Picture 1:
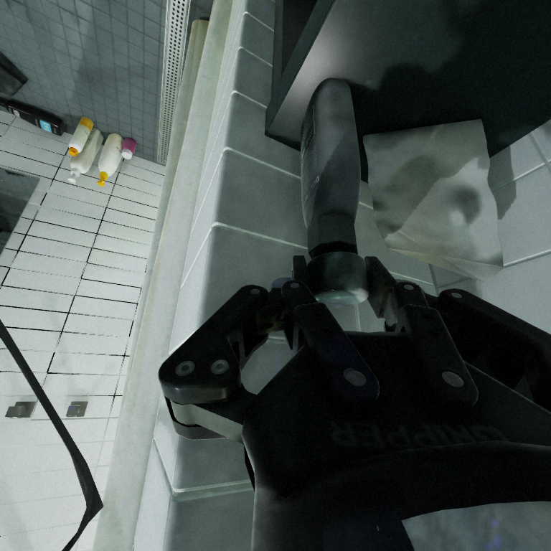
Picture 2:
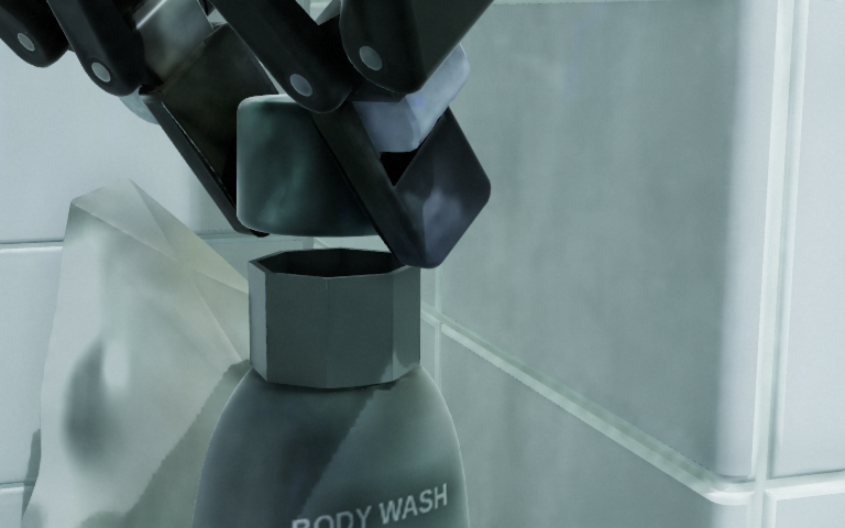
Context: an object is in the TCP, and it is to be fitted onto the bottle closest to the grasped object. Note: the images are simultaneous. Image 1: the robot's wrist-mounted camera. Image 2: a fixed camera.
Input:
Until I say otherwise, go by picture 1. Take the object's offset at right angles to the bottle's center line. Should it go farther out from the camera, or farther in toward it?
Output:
Farther in toward the camera, 1.5 mm.
